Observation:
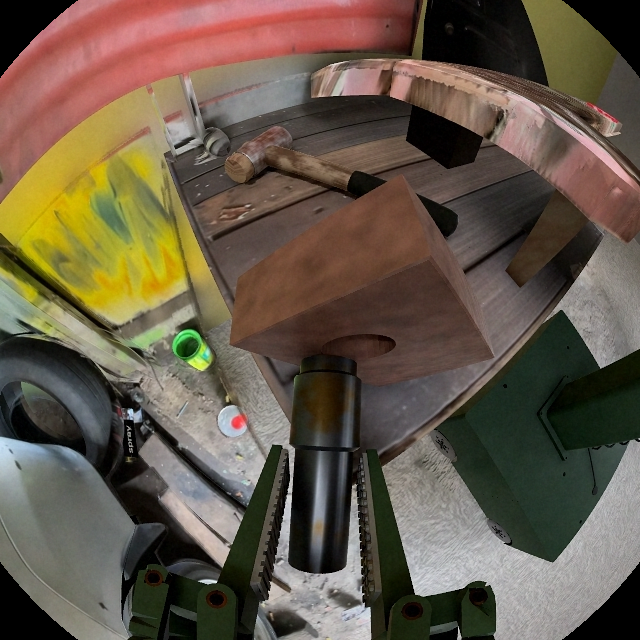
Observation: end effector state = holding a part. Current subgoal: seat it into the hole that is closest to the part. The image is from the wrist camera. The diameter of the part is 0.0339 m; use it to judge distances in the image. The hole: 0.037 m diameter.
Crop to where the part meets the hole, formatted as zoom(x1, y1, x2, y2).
zoom(150, 230, 490, 570)
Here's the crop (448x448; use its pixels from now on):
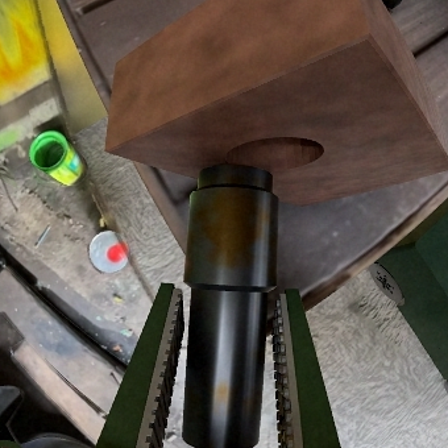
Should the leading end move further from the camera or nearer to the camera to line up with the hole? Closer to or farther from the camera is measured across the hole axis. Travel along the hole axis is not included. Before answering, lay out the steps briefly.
Leading end at [235, 171], hole at [274, 156]
Gap along the axis ≈ 2.6 mm
Pushed straight in, it lands at [235, 165]
Its miss has a component of 6.8 px further from the camera
Scale that way ≈ 0.84 px/mm
Offset = 6.8 / 0.84 = 8.1 mm
Answer: Nearer
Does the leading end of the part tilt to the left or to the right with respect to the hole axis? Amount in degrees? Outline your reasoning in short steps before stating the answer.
Leading end at [235, 171]
50 mm back along its center line: [229, 301]
If it were straight, that would be at [240, 301]
The difference has a component of 11.2 px to the left
At about 2.77 px/mm, that's 11.2 / 2.77 = 4.0 mm
Its tail end leans asin(4.0 / 50) = 5° that way, so its leading end points to the right
Answer: 5 degrees right
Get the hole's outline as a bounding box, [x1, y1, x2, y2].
[225, 137, 323, 171]
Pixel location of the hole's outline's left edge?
[225, 159]
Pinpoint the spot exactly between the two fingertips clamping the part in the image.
[228, 314]
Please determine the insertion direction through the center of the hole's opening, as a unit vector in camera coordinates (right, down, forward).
[-0.03, -0.90, 0.43]
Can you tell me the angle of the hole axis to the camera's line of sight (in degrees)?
71
